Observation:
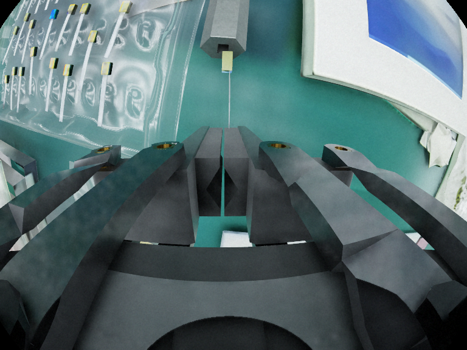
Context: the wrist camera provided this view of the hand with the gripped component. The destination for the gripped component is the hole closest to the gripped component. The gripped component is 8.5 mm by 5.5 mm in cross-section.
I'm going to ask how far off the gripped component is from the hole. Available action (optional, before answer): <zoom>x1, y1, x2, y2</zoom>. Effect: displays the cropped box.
<zoom>180, 20, 280, 120</zoom>
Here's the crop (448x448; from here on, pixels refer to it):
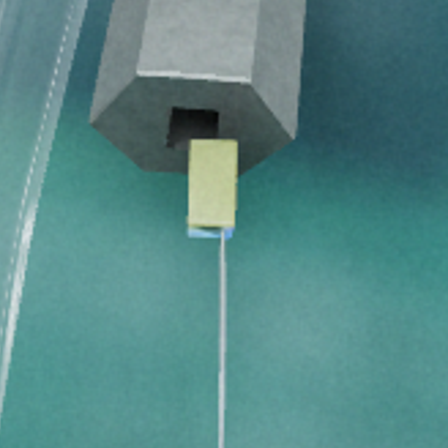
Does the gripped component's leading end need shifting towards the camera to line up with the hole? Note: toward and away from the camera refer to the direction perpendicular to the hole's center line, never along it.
Yes
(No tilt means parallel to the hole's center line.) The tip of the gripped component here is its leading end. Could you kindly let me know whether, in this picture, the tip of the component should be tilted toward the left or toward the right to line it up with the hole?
The tip should be tilted toward the right.
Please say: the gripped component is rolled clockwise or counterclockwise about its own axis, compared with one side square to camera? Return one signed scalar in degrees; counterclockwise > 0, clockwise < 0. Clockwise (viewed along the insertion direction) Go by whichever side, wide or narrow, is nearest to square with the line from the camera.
-1.4
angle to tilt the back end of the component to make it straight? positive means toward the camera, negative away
+18.6°
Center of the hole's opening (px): (191, 130)
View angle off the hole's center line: 54.8 degrees
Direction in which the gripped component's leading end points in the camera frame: [0.03, -0.93, -0.36]
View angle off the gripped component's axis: 74.5 degrees
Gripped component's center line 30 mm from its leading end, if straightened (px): (188, 363)
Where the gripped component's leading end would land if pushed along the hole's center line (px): (213, 138)
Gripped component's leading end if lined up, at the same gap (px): (190, 138)
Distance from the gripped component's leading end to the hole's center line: 3.2 mm
